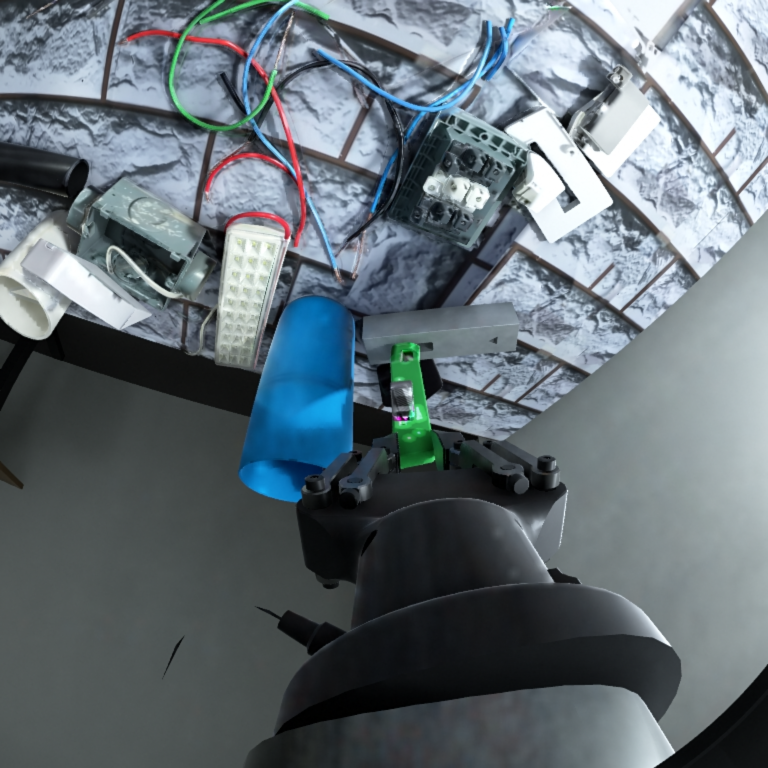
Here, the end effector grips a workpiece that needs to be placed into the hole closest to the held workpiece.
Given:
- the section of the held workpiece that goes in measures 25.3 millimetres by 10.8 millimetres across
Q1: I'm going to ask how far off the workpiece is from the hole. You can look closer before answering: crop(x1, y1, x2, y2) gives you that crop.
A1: crop(340, 320, 470, 450)
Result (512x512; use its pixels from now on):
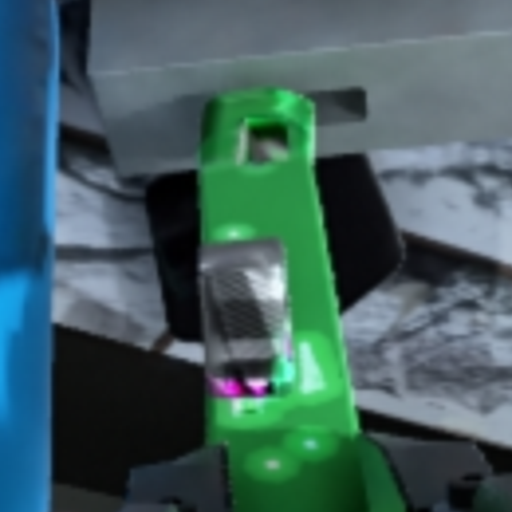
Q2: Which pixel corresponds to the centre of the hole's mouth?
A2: [310, 109]
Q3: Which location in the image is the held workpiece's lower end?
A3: [255, 106]
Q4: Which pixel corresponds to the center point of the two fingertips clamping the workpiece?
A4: [290, 455]
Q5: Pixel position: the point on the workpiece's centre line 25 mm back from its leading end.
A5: [258, 157]
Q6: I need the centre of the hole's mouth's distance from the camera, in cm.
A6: 35.0 cm
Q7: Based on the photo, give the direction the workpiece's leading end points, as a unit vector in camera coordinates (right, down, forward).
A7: [0.02, -0.53, 0.85]
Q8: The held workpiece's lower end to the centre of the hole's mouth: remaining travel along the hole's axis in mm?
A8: 2.6 mm
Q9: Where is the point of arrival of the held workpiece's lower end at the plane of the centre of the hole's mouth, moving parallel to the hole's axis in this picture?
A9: [254, 98]
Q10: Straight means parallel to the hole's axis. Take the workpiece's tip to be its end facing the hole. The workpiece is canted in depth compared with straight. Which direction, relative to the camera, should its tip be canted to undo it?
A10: Toward the camera
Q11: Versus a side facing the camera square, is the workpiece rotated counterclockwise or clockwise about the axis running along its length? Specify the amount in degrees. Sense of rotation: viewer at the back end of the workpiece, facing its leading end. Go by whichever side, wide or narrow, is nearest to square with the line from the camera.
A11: 1 deg counterclockwise
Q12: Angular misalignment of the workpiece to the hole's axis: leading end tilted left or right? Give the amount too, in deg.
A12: 1 deg left
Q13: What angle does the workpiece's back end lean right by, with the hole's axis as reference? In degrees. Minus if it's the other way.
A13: +1
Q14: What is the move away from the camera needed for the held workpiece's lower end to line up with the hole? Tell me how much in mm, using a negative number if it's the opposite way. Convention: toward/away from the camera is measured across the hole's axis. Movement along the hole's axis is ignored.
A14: +5.2
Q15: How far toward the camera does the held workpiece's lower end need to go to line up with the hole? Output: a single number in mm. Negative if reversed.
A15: -5.2
